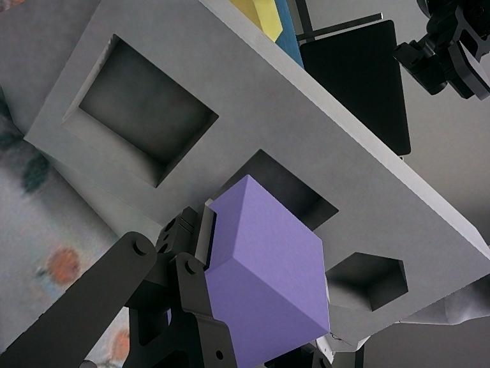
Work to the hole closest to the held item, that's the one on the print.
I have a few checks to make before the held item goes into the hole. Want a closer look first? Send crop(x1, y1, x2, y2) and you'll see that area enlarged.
crop(110, 78, 400, 368)
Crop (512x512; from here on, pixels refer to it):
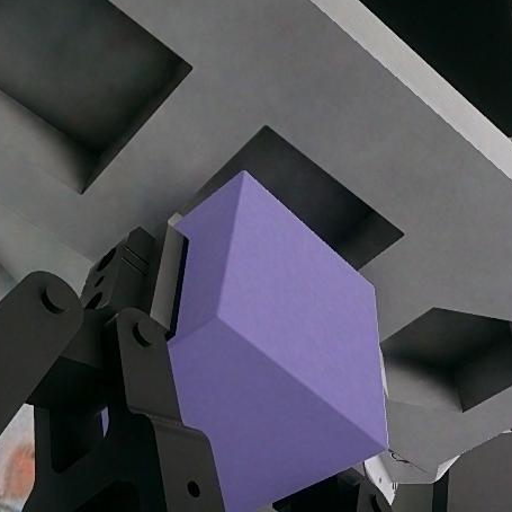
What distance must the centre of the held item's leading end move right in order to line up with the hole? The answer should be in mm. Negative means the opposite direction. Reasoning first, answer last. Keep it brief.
Leading end at (244,277), hole at (274,237)
Gap along the axis ≈ 9.3 mm
Pushed straight in, it lands at (246,255)
Its miss has a component of 26.5 px left
Scale that way ≈ 3.54 px/mm
Offset = 26.5 / 3.54 = 7.5 mm
So: 7.5
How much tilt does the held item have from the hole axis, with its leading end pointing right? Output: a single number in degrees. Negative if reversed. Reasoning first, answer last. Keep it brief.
Leading end at (244,277)
50 mm back along its center line: (220,435)
If it were straight, that would be at (228,437)
The difference has a component of 8.1 px left
At about 4.7 px/mm, that's 8.1 / 4.7 = 1.7 mm
Its back end leans asin(1.7 / 50) = 2° that way, so its leading end points right
So: 2
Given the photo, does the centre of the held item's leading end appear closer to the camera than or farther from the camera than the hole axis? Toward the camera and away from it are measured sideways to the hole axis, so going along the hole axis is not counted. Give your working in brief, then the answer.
Leading end at (244,277), hole at (274,237)
Gap along the axis ≈ 9.3 mm
Pushed straight in, it lands at (246,255)
Its miss has a component of 20.4 px farther from the camera
Scale that way ≈ 2.74 px/mm
Offset = 20.4 / 2.74 = 7.4 mm
So: farther
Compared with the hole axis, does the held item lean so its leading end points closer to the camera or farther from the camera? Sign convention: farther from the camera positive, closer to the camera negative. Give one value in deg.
0
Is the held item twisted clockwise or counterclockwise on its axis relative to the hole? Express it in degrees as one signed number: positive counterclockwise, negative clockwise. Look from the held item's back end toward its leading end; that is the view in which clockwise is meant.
-5
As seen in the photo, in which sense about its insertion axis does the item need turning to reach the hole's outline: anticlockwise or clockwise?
anticlockwise
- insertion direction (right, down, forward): [0.07, -0.56, 0.82]
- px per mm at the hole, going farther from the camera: 2.8
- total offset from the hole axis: 10.6 mm
